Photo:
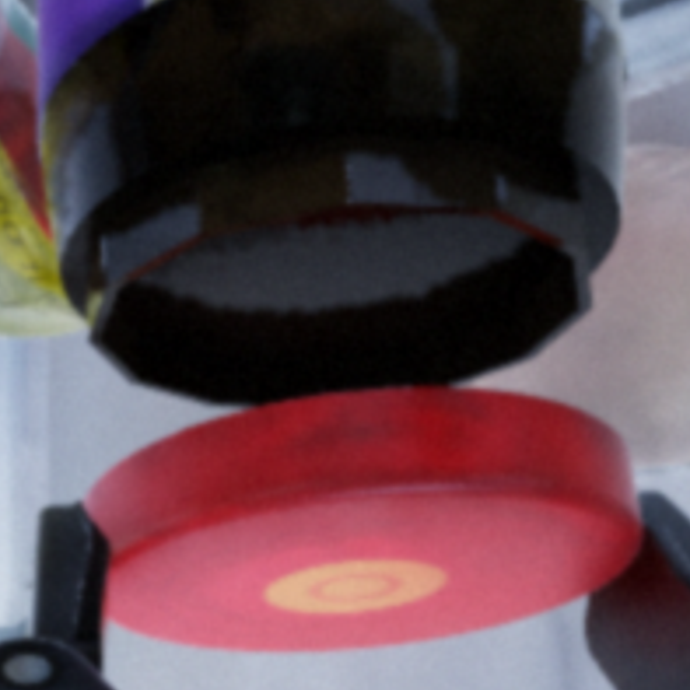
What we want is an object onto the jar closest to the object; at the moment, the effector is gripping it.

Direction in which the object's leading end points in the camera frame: [-0.03, -0.94, 0.34]
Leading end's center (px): (344, 500)
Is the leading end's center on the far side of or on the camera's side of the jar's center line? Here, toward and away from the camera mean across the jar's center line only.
Far side
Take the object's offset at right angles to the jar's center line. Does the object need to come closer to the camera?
Yes.
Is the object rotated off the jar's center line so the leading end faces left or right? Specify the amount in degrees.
Left, 2°
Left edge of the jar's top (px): (90, 348)
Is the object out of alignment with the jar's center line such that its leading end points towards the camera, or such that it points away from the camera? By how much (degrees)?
Away, 4°
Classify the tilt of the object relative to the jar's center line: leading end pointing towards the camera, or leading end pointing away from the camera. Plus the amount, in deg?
Away, 4°
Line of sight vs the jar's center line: 66°
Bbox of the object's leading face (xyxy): [79, 384, 628, 580]
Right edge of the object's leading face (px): (626, 470)
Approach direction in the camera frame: [0.00, -0.96, 0.27]
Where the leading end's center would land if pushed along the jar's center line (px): (335, 361)
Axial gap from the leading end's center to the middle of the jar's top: 18.2 mm
